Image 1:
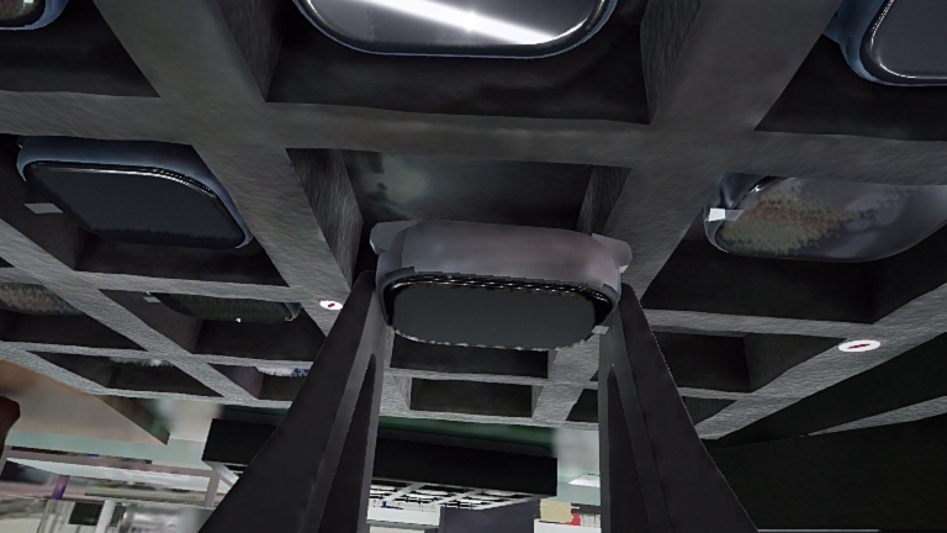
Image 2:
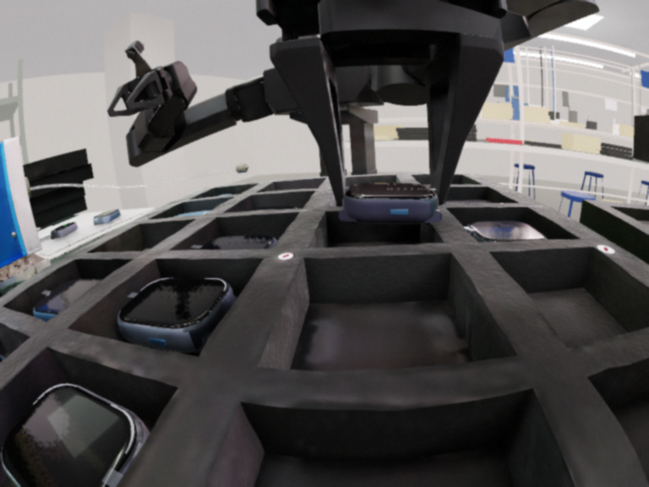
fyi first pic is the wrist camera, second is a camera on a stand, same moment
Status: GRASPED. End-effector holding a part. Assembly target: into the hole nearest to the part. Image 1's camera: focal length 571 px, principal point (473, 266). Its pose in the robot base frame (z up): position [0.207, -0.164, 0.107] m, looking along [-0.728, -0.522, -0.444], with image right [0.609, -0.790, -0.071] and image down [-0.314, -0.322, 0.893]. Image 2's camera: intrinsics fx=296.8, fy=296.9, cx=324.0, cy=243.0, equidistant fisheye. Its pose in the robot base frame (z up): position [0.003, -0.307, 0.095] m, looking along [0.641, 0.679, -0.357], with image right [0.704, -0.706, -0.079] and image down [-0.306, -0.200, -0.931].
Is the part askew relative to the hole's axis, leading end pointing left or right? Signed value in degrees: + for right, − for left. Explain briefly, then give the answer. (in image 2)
Leading end at (390, 216)
10 mm back along its center line: (390, 197)
If it were straight, that would be at (389, 197)
The difference has a component of 0.5 px right
At about 2.02 px/mm, that's 0.5 / 2.02 = 0.2 mm
Its tail end leans asin(0.2 / 10) = 1° that way, so its leading end points left
Answer: -1
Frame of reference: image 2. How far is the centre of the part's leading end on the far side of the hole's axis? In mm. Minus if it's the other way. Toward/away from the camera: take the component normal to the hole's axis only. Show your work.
Image 2: leading end at (390, 216), hole at (374, 224)
Image 1: leading end at (495, 256), hole at (459, 241)
Let g be the gap along the axis, d the offset away from image 2's camera, and s the offset to the right in image 2
s ≈ 7.9 mm
In image 2 it looks 3.8 mm out along the axis: 0.95 g + 0.31 d - 0.01 s = 3.8
In image 1 it looks 2.3 mm out along the axis: 0.88 g - 0.48 d - 0.01 s = 2.3
Solving: g = 3.6 mm, d = 1.6 mm
Answer: 1.6
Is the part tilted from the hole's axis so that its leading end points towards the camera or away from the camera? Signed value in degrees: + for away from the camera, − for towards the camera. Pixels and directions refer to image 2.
0
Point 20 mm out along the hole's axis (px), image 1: (450, 331)
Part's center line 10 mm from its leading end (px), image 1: (494, 301)
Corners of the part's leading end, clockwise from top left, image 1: (398, 209), (610, 225), (571, 293), (405, 281)
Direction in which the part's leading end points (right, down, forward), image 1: [0.05, -0.90, 0.44]
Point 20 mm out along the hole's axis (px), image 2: (373, 185)
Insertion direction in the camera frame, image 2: [0.08, 0.93, 0.36]
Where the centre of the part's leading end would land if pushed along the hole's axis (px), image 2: (390, 223)
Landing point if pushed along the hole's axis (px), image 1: (496, 241)
